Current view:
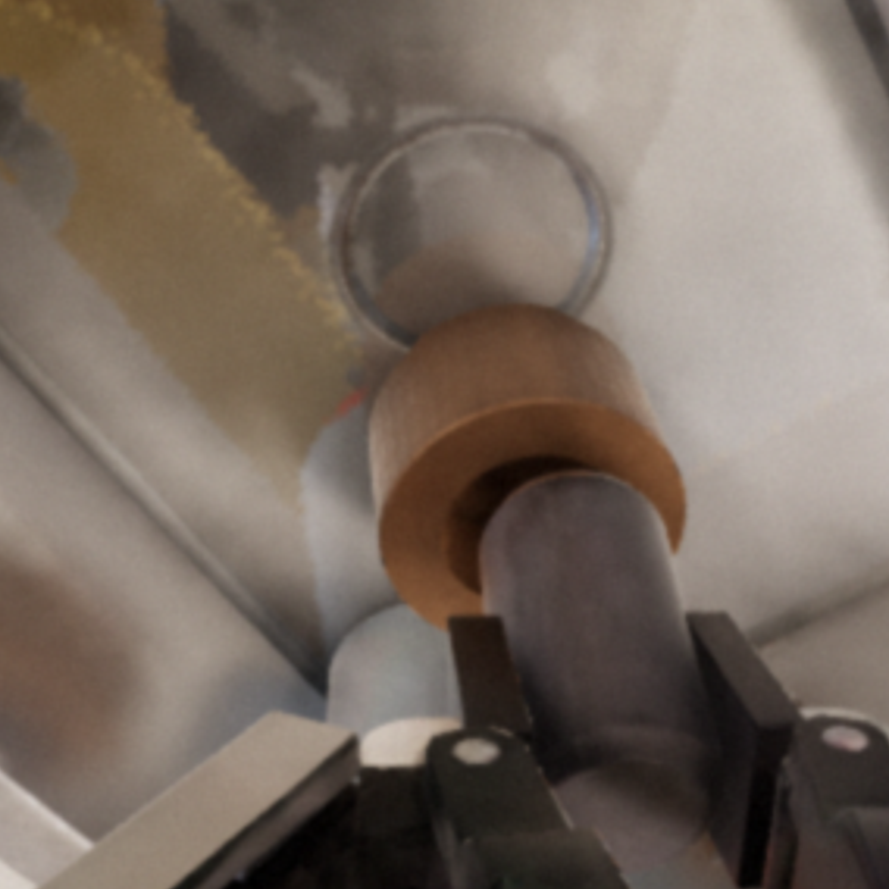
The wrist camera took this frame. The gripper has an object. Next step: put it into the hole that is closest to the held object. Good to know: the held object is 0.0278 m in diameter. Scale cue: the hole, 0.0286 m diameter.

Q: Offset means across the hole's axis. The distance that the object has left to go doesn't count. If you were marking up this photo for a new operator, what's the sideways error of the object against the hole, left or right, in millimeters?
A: Right, 5.0 mm
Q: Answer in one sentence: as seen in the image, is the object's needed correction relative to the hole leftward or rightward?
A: Its needed correction is leftward.
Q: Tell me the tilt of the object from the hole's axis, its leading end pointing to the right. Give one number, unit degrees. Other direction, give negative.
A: 4
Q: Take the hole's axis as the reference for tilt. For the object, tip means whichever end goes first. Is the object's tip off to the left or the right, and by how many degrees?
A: The right, 4°
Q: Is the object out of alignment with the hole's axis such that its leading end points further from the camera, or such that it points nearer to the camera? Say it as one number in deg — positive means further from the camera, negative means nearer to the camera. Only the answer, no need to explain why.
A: 0
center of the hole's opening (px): (535, 533)
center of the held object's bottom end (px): (570, 533)
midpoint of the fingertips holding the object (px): (585, 666)
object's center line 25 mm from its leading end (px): (590, 650)
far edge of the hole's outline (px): (554, 601)
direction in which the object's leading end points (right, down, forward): [0.01, -0.67, 0.74]
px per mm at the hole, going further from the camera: 5.1
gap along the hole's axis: 1.9 mm
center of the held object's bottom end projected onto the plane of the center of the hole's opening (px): (567, 525)
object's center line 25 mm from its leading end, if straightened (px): (601, 647)
